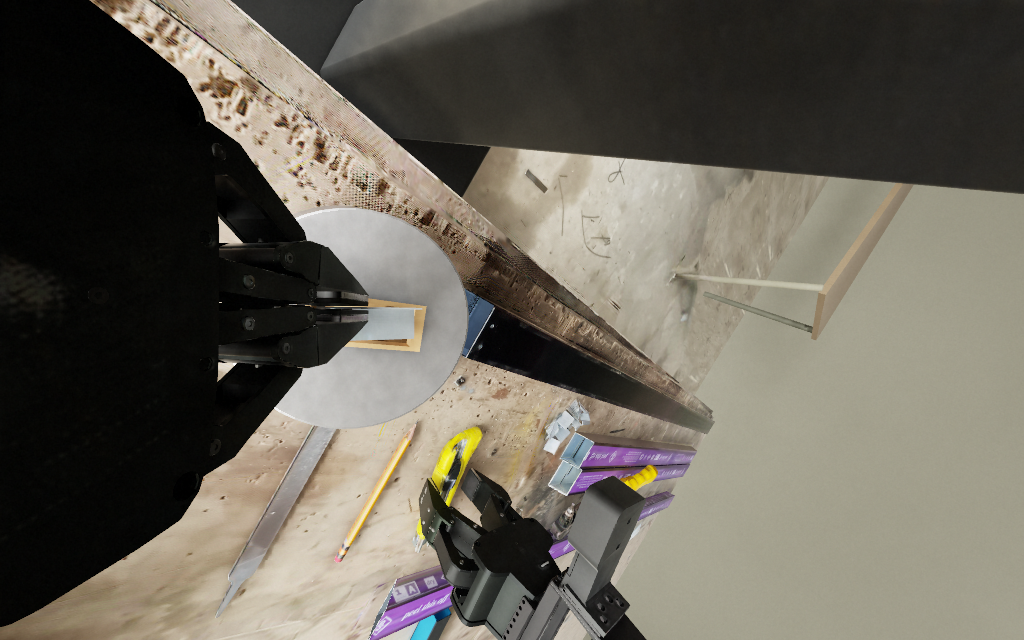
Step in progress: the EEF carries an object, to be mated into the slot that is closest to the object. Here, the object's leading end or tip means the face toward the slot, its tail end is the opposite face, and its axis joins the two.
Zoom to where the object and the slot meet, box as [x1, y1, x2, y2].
[250, 200, 460, 410]
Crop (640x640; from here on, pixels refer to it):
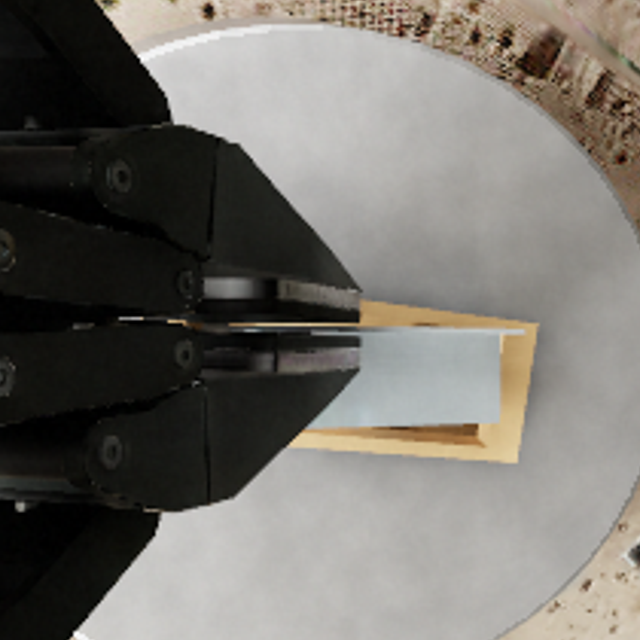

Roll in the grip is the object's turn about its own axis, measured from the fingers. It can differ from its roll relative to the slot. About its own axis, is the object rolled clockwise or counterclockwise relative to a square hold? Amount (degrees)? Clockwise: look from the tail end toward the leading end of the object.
1 degree counterclockwise

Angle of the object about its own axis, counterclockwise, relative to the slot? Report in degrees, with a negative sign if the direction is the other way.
7

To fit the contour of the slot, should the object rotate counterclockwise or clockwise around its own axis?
clockwise

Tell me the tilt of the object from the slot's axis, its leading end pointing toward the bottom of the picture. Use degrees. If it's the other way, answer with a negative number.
7

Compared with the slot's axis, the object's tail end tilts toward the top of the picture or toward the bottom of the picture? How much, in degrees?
7 degrees up

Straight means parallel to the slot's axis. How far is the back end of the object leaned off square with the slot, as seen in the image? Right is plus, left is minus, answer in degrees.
3°

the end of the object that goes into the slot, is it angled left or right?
left

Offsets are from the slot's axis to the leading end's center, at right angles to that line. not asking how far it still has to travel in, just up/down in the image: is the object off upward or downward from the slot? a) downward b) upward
b

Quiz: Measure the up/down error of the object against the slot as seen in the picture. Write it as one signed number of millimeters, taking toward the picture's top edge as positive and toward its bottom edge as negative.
+1.2 mm
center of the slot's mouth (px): (348, 375)
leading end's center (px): (360, 377)
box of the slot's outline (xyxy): [172, 292, 504, 447]
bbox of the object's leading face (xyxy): [202, 325, 499, 431]
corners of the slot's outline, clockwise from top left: (189, 292), (504, 333), (486, 447), (172, 422)
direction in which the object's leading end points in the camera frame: [-0.50, -0.03, 0.86]
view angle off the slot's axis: 10 degrees
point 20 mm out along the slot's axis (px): (358, 393)

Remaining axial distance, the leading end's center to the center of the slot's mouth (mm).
Can't tell exactly when looking along the axis: about 0 to 15 mm. A look from the side would help.
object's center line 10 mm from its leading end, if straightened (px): (366, 386)
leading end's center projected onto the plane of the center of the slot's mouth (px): (355, 368)
